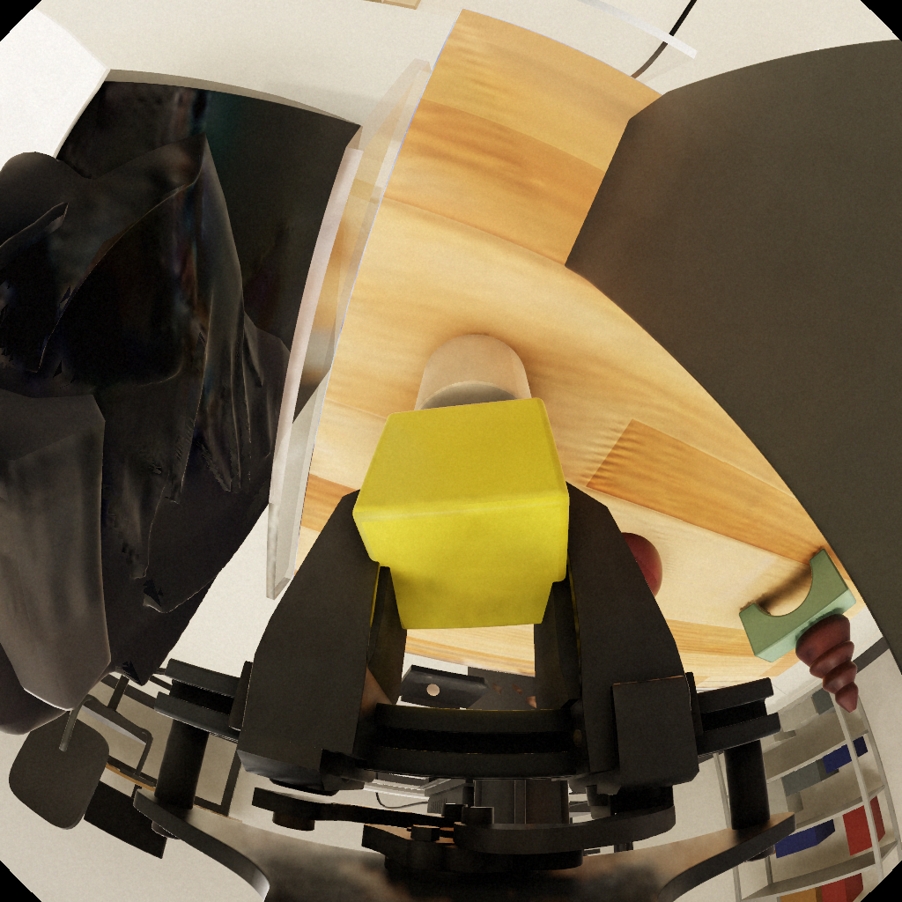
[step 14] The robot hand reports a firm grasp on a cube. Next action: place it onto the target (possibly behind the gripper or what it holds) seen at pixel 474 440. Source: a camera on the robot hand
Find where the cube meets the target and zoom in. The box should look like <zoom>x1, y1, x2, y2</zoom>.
<zoom>230, 300, 560, 630</zoom>
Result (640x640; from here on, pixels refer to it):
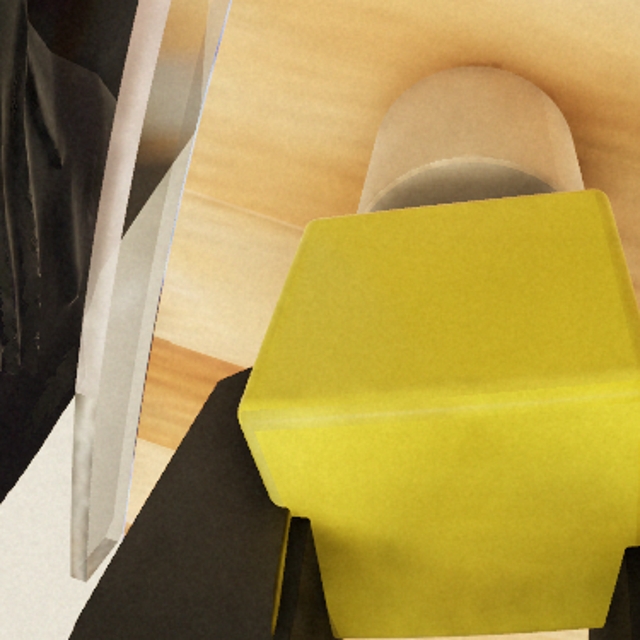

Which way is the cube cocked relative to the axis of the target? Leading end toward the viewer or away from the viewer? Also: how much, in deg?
Away, 1°

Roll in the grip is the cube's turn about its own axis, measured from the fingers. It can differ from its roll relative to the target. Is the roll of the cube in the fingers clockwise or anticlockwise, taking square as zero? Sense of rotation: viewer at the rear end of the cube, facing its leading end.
Anticlockwise

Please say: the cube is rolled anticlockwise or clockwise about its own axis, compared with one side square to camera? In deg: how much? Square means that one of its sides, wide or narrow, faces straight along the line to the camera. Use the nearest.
Anticlockwise, 8°
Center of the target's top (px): (473, 272)
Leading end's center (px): (472, 324)
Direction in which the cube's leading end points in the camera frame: [0.06, -0.56, 0.83]
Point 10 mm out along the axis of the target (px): (472, 326)
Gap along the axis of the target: 10 mm
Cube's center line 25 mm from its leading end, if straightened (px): (468, 512)
